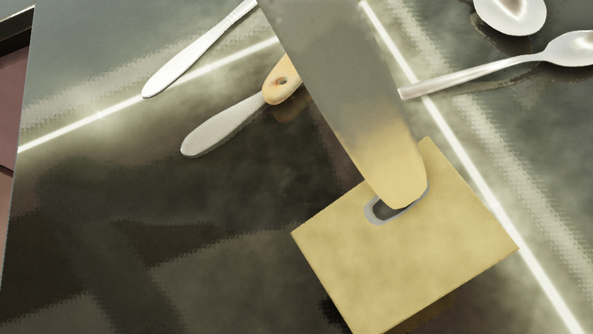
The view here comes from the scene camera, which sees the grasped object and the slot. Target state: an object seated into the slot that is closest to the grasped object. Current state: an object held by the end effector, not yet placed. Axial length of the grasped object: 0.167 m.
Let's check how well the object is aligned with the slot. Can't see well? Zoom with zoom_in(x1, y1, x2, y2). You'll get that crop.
zoom_in(320, 110, 480, 270)
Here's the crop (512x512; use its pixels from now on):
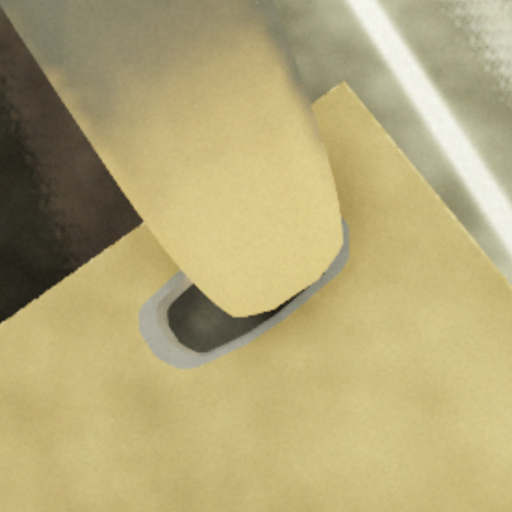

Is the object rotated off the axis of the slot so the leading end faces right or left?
right

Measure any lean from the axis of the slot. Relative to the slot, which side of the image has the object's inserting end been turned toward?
Right

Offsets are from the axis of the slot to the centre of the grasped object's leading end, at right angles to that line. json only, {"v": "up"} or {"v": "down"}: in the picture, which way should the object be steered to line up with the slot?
{"v": "up"}

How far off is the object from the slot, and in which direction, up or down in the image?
0.9 mm down

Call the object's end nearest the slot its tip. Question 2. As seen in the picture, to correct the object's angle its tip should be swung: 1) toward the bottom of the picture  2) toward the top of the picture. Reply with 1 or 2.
2

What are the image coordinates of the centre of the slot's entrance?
(244, 283)

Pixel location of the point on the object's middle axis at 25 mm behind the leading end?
(246, 214)

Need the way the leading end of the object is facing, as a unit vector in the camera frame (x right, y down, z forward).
[0.40, 0.30, 0.87]

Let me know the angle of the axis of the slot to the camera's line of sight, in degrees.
3

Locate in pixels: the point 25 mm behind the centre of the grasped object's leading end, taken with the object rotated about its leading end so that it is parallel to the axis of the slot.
(294, 276)

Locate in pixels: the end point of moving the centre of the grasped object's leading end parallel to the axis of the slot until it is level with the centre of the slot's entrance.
(292, 292)
